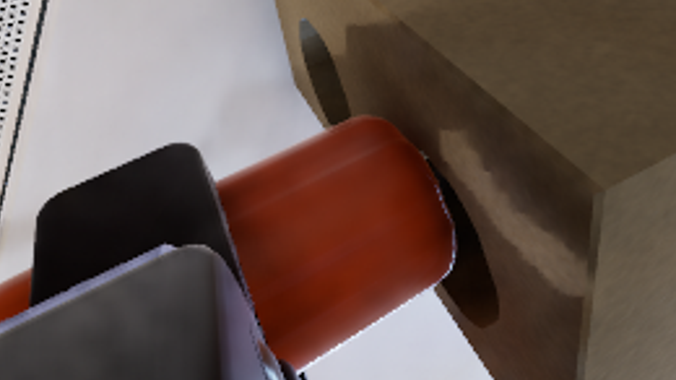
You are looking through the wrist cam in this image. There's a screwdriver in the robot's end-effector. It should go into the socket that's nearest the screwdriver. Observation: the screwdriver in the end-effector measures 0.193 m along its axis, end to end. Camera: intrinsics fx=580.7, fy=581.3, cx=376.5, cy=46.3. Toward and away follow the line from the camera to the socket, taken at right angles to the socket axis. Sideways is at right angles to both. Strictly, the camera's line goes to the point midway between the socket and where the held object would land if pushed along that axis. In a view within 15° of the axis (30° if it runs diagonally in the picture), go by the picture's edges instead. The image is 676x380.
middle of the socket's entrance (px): (441, 234)
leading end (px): (416, 187)
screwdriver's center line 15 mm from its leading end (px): (335, 231)
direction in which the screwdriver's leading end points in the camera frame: [0.86, -0.37, 0.35]
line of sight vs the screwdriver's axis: 71.7°

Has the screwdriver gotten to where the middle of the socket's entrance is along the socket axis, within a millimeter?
yes
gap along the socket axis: 0.6 mm
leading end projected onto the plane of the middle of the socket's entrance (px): (420, 185)
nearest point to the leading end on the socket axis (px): (438, 236)

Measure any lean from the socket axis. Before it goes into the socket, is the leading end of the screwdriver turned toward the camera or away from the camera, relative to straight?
away

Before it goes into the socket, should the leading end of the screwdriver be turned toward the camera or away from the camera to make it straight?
toward

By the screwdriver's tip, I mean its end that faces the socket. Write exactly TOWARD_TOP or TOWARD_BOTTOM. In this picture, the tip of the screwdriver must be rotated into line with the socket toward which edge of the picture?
TOWARD_BOTTOM
